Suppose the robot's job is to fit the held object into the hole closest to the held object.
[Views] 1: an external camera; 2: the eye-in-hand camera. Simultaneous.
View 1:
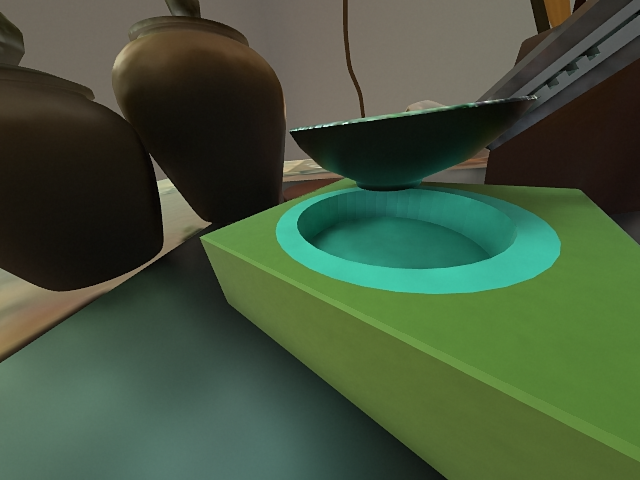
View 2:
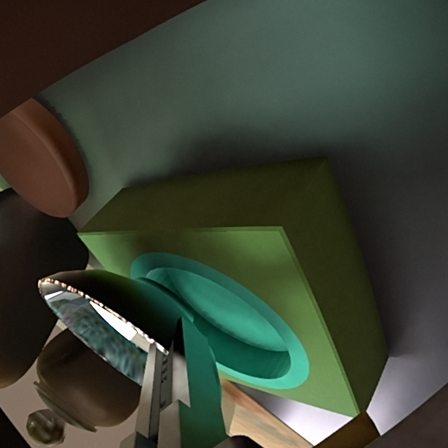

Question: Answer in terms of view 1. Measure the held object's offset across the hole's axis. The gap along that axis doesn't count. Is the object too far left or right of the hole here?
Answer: left
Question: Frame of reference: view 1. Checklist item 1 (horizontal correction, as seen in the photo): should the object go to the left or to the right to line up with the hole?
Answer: Right
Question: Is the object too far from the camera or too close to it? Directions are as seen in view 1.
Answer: Too far from the camera, by 24.4 mm.
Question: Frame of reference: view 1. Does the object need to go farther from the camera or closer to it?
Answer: Closer to the camera, by 24.4 mm.
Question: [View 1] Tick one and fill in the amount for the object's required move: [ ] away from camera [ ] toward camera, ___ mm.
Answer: Toward camera, 24.4 mm
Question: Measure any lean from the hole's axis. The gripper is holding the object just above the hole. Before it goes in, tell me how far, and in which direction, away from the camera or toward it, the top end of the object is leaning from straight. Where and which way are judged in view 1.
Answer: 2 degrees, toward the camera
